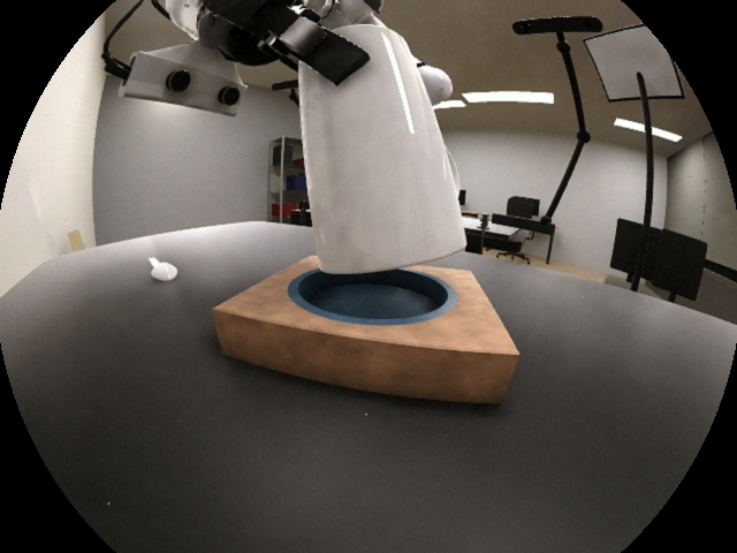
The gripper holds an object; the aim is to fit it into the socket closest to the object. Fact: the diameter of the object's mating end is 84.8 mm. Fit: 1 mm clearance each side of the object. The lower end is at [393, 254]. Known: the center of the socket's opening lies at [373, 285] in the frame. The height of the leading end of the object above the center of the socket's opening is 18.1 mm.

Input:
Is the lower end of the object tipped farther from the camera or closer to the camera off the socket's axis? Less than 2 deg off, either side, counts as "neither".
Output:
Closer

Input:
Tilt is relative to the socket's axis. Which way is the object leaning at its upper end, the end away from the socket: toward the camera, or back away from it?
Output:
Back away from it

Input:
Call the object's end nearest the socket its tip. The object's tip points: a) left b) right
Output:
b

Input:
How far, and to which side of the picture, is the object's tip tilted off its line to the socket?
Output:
13° to the right

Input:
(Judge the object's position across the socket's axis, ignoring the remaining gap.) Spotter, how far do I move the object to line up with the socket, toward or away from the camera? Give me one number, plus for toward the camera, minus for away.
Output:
+3.6 mm

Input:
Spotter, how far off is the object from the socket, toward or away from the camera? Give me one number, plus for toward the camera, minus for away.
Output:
-3.6 mm

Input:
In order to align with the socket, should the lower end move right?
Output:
No

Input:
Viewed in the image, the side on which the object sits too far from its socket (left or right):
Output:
Right

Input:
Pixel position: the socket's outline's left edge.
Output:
[301, 280]

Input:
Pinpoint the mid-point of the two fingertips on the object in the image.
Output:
[385, 106]

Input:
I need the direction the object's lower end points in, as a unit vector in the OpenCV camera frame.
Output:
[0.18, 0.96, 0.21]

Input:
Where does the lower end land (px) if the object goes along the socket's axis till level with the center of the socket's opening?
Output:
[390, 284]
